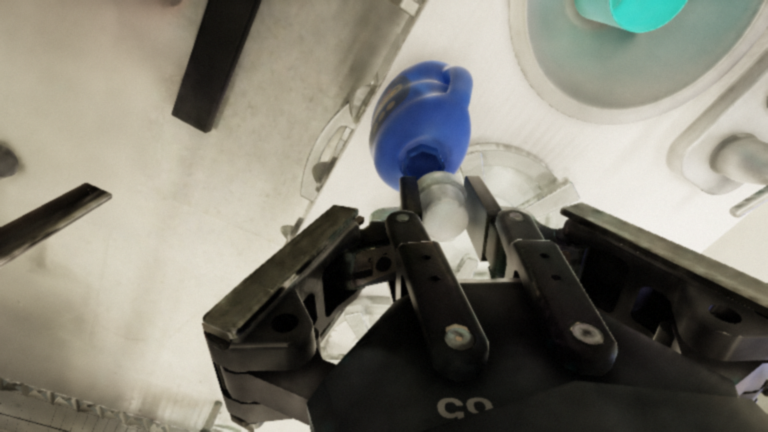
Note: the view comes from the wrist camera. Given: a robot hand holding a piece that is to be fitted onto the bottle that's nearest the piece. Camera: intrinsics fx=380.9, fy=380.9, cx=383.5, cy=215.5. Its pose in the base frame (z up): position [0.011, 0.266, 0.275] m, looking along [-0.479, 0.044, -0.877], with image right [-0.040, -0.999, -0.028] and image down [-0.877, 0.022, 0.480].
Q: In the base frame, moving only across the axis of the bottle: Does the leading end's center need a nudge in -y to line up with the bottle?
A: no

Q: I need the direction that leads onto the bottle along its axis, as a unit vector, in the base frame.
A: [0.00, 0.00, -1.00]

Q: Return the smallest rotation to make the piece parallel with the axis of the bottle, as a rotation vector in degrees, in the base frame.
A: [-3, 3, 0]

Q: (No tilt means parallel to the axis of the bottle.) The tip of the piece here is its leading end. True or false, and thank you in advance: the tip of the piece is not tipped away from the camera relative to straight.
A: True

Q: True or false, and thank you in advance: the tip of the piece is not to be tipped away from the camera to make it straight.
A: False

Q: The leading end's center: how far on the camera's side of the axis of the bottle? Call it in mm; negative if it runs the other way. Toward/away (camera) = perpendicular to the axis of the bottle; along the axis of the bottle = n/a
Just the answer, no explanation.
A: -12

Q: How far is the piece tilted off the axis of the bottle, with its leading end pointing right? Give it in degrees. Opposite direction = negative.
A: -2.3

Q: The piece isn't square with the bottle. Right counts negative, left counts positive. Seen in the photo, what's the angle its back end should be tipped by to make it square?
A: 2.3°

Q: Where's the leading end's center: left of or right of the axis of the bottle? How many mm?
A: right, 4 mm
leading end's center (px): (437, 194)
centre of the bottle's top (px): (423, 169)
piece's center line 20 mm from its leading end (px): (444, 217)
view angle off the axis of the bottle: 22.1 degrees
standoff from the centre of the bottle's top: 5 mm
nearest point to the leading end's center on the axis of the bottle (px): (424, 172)
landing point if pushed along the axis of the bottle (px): (436, 190)
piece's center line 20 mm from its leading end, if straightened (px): (442, 215)
